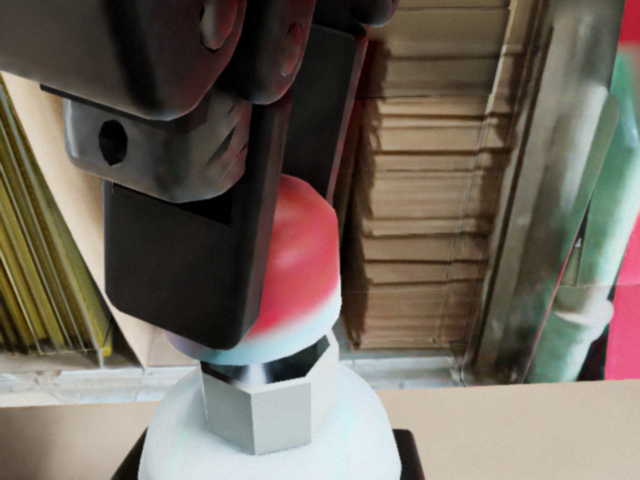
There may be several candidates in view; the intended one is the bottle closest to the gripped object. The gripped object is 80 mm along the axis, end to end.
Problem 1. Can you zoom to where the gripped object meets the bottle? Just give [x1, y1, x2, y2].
[140, 220, 400, 480]
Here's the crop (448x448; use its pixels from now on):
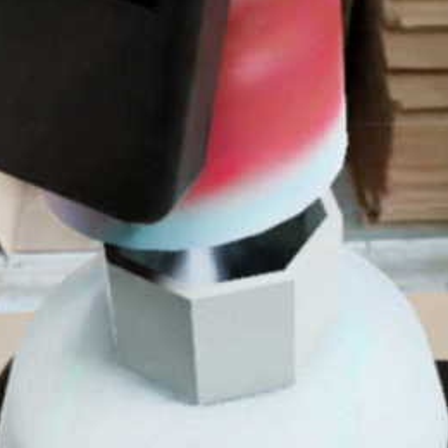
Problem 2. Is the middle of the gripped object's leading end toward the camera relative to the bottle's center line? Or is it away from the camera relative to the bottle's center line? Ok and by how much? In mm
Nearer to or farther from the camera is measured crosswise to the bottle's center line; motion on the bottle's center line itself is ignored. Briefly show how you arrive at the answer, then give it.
Lower end at [194, 151], bottle at [216, 204]
Gap along the axis ≈ 6.4 mm
Pushed straight on, it lands at [198, 199]
Its miss has a component of 6.5 px away from the camera
Scale that way ≈ 6.63 px/mm
Offset = 6.5 / 6.63 = 1.0 mm
Answer: away, 1.0 mm
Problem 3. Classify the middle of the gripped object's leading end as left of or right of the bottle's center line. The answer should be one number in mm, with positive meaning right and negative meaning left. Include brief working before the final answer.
Lower end at [194, 151], bottle at [216, 204]
Gap along the axis ≈ 6.4 mm
Pushed straight on, it lands at [198, 199]
Its miss has a component of 17.9 px left
Scale that way ≈ 9.78 px/mm
Offset = 17.9 / 9.78 = 1.8 mm
Answer: -1.8
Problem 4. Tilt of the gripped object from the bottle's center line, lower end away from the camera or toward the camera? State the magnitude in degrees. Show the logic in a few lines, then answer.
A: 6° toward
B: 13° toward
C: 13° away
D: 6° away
If it were straight, the gripped object would be seen about 50° from end-on
It's seen about 56° from end-on
Its tail end leans 56 - 50 = 6° away from the camera, so its lower end points toward the camera
Answer: A
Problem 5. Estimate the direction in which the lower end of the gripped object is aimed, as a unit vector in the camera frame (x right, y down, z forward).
[0.04, 0.88, 0.47]
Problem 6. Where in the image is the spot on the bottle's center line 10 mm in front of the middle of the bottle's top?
[212, 128]
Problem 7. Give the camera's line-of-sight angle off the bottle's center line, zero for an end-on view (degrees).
47°
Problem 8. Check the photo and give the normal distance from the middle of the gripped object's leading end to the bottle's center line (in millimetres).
2.1 mm
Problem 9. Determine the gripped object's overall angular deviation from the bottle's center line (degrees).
6°
